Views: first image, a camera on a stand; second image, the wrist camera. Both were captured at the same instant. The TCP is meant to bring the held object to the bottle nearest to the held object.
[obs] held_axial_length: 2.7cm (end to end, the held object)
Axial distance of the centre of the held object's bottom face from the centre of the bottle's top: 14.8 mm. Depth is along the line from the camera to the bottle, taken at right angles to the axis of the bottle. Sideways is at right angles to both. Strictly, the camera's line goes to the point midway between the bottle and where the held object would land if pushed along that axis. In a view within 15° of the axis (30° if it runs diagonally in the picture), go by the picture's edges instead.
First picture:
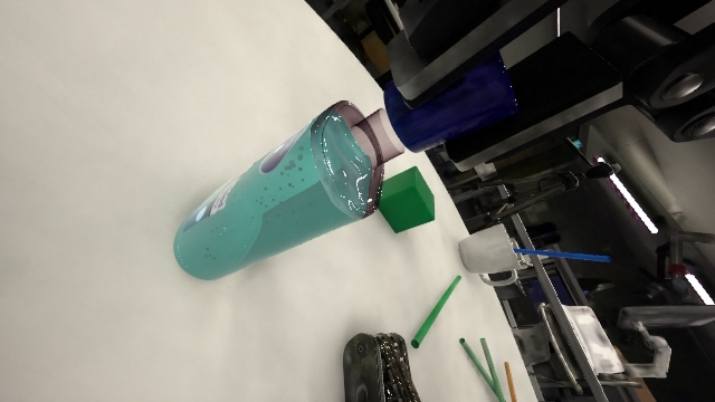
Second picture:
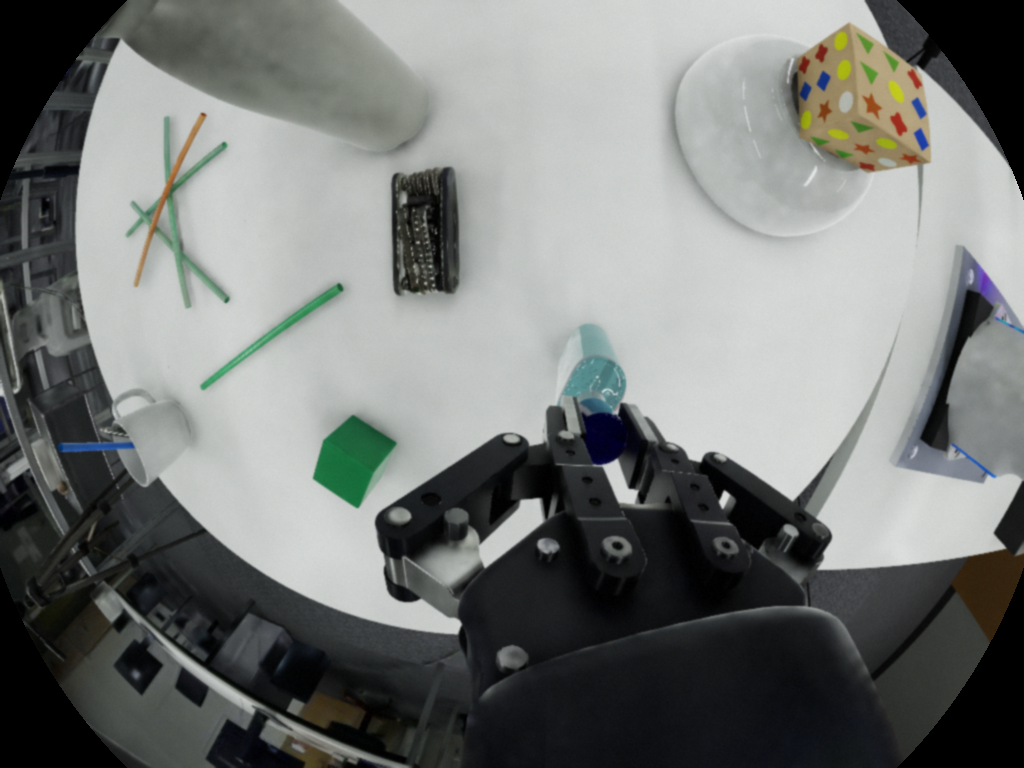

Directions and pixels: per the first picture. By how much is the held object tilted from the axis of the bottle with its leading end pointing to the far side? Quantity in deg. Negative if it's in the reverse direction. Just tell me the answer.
+9
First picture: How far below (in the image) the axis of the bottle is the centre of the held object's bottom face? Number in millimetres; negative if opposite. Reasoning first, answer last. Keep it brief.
Leading end at (404, 118), bottle at (364, 146)
Gap along the axis ≈ 14.8 mm
Pushed straight on, it lands at (363, 142)
Its miss has a component of 4.4 px toward the top of the picture
Scale that way ≈ 3.13 px/mm
Offset = 4.4 / 3.13 = 1.4 mm
Final answer: -1.4
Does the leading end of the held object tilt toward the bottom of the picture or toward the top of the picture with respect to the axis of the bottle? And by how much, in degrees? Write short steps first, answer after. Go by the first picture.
Leading end at (404, 118)
20 mm back along its center line: (474, 81)
If it were straight, that would be at (472, 78)
The difference has a component of 3.8 px toward the bottom of the picture
At about 4.01 px/mm, that's 3.8 / 4.01 = 0.9 mm
Its tail end leans asin(0.9 / 20) = 3° that way, so its leading end points toward the top of the picture
Final answer: Up, 3°
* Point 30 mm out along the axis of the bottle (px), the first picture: (456, 93)
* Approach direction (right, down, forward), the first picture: [-0.80, 0.37, 0.47]
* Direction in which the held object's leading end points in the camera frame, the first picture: [-0.76, 0.26, 0.60]
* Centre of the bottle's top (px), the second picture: (590, 404)
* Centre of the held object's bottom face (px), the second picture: (592, 420)
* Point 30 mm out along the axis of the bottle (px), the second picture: (593, 431)
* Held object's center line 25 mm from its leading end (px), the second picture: (600, 438)
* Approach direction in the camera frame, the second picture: [0.14, -0.35, 0.93]
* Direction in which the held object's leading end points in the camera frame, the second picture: [0.07, -0.20, 0.98]
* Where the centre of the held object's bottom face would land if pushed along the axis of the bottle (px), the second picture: (590, 407)
